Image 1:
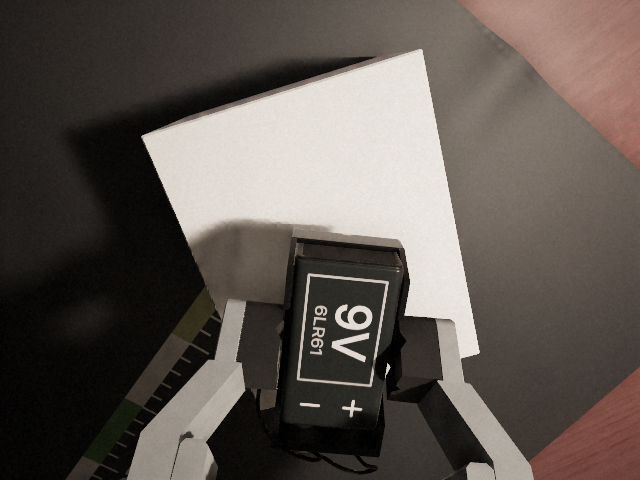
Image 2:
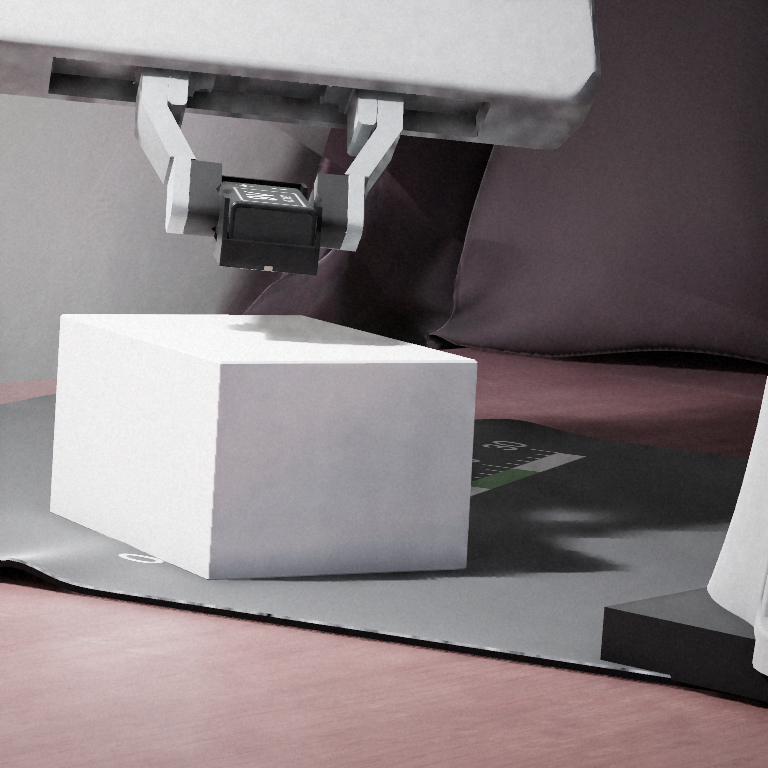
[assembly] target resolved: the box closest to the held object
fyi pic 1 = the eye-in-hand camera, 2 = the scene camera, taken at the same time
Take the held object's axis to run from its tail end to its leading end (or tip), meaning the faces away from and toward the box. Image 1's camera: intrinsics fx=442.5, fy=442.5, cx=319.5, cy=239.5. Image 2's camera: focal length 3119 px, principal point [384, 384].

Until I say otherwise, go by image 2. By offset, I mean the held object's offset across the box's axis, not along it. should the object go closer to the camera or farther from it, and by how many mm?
closer to the camera, 10.8 mm

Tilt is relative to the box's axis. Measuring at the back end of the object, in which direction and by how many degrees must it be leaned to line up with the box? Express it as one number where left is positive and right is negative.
+2.6°

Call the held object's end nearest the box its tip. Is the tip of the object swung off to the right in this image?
No.

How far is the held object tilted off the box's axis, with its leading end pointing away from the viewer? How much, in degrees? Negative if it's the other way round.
3.1

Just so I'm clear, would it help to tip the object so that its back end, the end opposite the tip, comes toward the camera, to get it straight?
No
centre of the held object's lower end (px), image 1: [334, 324]
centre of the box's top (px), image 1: [328, 257]
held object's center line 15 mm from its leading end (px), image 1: [336, 352]
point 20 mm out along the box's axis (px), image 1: [332, 285]
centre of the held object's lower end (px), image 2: [259, 256]
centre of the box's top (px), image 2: [263, 336]
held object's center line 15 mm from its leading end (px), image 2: [264, 207]
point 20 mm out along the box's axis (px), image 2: [268, 269]
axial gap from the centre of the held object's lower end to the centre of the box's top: 22.6 mm
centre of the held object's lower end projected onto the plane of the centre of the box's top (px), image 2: [254, 331]
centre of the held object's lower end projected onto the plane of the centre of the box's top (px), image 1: [330, 287]
